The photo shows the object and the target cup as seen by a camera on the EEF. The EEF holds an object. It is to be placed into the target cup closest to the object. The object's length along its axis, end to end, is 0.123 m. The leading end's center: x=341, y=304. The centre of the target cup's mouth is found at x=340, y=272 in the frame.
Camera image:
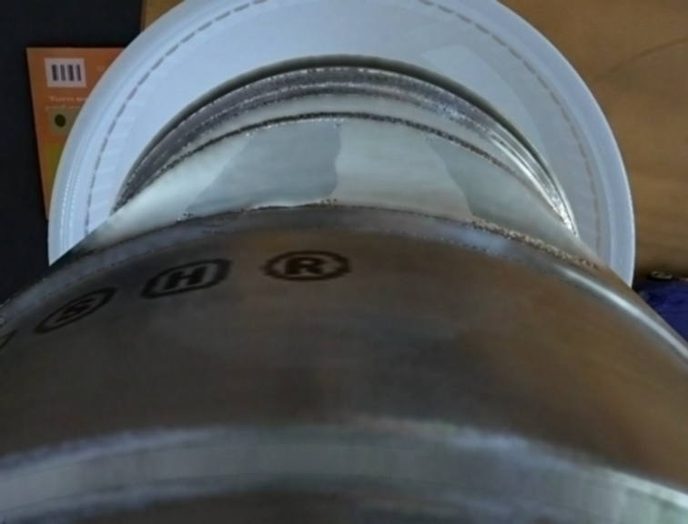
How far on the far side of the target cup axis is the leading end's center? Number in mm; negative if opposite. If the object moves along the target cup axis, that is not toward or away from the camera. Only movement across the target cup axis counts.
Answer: +6.2

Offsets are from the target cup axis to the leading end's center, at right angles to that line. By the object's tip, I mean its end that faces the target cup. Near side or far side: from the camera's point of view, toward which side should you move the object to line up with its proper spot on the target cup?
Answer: Near side
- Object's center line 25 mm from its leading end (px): x=338, y=353
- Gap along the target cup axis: 1.3 mm
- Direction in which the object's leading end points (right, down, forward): [0.01, -0.27, 0.96]
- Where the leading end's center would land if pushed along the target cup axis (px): x=341, y=302

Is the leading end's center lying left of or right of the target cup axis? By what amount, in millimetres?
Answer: 0.6 mm right
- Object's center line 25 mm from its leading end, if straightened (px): x=338, y=353
